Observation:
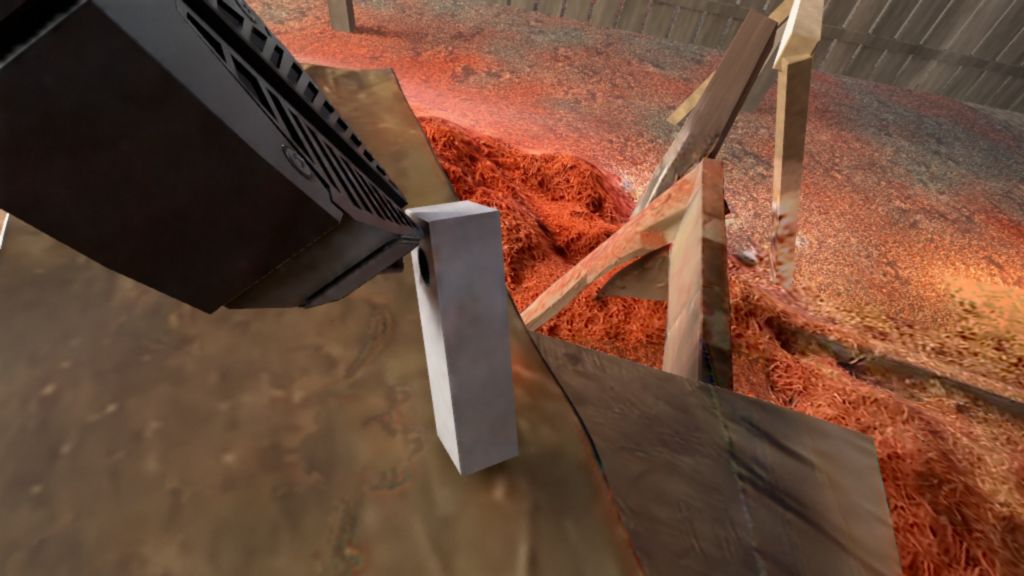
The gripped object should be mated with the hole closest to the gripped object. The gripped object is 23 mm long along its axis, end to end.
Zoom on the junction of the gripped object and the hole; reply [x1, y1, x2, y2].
[360, 210, 460, 310]
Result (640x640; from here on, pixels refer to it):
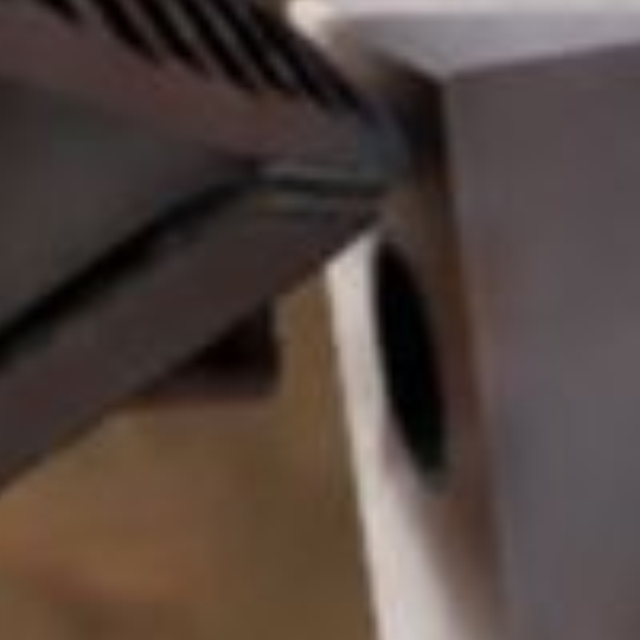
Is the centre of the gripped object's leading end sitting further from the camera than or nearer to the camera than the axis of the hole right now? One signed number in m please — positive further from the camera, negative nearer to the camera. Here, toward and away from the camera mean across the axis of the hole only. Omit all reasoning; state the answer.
+0.0081
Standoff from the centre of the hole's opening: 0.0039 m
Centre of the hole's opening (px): (407, 360)
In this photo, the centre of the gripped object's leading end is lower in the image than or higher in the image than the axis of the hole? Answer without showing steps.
Higher
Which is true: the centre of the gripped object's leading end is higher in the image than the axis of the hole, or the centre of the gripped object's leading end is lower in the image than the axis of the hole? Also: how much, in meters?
0.0020 m higher
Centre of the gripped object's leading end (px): (265, 339)
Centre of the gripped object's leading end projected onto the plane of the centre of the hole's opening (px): (354, 322)
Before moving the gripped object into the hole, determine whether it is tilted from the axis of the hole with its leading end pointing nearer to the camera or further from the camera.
Further
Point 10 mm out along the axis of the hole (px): (166, 406)
